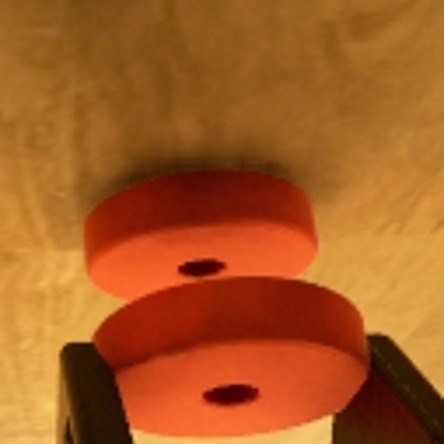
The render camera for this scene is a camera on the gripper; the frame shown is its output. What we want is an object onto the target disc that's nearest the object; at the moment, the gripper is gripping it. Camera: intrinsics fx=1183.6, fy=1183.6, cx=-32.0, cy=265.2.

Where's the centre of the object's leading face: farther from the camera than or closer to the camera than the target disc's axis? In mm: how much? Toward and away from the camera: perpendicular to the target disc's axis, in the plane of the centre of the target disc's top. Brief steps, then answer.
Leading end at (223, 332), target disc at (201, 269)
Gap along the axis ≈ 18.1 mm
Pushed straight on, it lands at (209, 215)
Its miss has a component of 52.5 px closer to the camera
Scale that way ≈ 2.4 px/mm
Offset = 52.5 / 2.4 = 21.9 mm
Final answer: closer, 21.9 mm
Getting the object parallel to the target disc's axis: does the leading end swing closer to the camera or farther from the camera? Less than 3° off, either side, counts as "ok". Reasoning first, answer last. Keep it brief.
Leading end at (223, 332)
10 mm back along its center line: (231, 399)
If it were straight, that would be at (231, 401)
The difference has a component of 1.9 px closer to the camera
At about 1.83 px/mm, that's 1.9 / 1.83 = 1.0 mm
Its tail end leans asin(1.0 / 10) = 6° that way, so its leading end points farther from the camera
Final answer: closer
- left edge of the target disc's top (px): (87, 282)
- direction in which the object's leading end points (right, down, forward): [-0.01, -0.89, 0.46]
